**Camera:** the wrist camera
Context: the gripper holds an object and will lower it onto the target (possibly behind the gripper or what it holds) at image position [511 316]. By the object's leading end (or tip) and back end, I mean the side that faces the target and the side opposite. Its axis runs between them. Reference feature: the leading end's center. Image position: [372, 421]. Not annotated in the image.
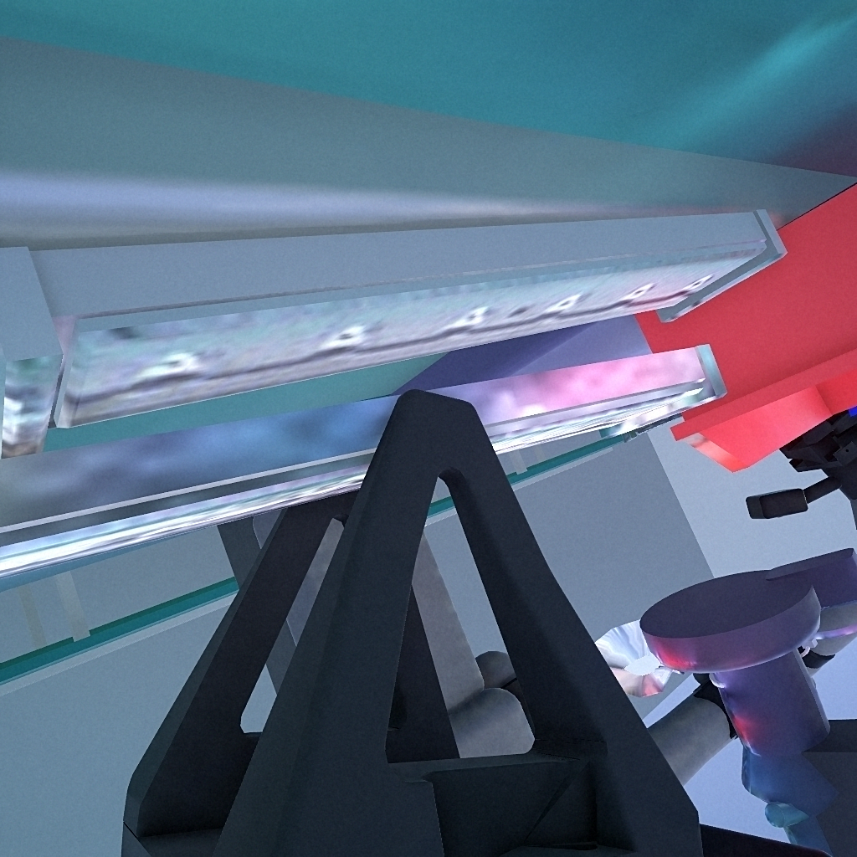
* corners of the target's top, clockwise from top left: [79, 338], [770, 249], [671, 307], [56, 433]
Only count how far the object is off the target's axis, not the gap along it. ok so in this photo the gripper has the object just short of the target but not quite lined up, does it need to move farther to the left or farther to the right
farther to the right
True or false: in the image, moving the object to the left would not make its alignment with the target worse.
False
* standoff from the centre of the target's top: 10 mm
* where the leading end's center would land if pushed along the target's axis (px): [355, 378]
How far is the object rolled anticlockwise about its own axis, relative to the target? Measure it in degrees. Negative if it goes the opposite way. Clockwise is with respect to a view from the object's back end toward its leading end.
1
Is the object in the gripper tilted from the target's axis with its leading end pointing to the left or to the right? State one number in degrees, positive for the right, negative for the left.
5
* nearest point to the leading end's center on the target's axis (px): [530, 358]
